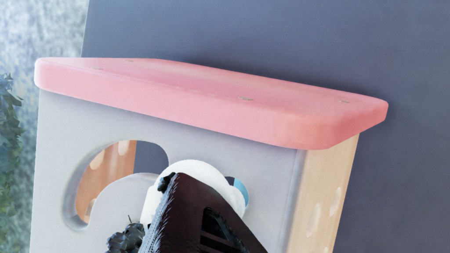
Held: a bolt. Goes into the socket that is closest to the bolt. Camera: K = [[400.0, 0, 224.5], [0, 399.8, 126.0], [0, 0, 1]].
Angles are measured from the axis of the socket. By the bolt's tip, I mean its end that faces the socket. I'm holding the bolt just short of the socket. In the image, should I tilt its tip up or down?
Up
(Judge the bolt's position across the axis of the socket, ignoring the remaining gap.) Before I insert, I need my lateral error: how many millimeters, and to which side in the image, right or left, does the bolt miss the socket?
3 mm, right
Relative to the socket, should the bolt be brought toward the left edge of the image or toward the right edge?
It should be brought toward the left edge.
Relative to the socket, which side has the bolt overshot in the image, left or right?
Right
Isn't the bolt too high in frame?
No
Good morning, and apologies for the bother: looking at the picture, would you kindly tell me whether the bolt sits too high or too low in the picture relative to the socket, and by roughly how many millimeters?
Too low, by 1 mm
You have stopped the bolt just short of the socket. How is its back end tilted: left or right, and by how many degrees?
Left, 11°
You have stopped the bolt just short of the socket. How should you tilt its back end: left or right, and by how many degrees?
Right, 11°
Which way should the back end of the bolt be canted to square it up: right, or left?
It should be canted right.
